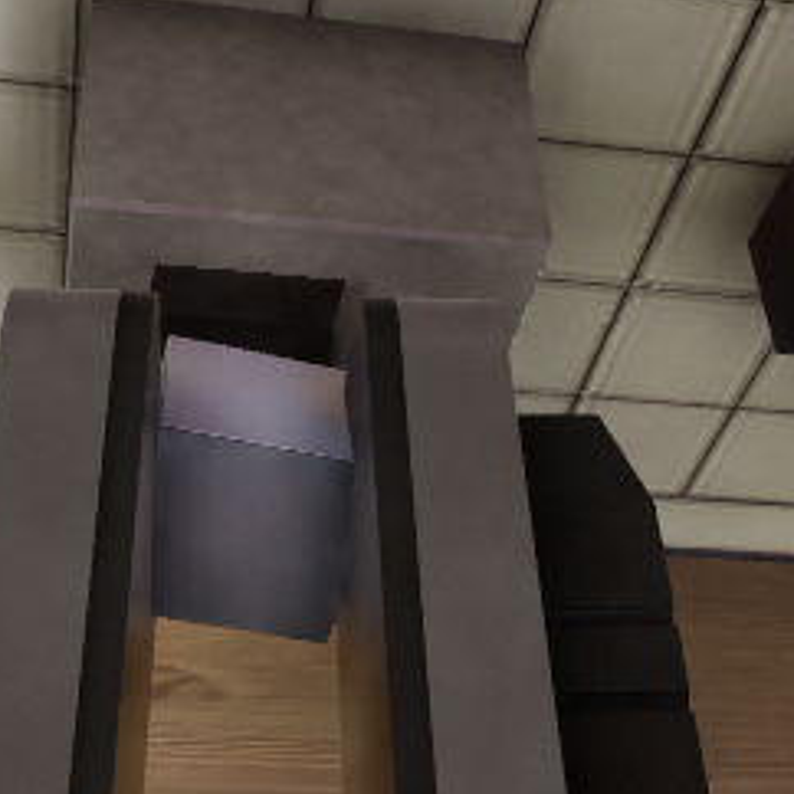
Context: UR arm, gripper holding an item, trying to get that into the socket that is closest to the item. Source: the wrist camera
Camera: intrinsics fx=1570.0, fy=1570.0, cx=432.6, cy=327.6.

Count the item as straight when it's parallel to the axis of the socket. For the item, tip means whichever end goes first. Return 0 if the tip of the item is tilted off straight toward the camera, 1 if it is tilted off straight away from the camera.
1
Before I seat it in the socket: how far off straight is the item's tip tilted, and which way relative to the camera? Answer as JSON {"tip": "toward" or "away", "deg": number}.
{"tip": "away", "deg": 27}
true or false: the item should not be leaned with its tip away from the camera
true
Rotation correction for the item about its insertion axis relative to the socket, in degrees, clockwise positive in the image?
-6
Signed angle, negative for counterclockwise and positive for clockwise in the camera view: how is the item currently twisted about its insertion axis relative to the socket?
6°
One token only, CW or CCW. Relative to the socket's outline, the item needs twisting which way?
CCW
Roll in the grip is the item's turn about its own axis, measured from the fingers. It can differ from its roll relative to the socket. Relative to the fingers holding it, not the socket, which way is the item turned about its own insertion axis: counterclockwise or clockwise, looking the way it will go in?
Clockwise
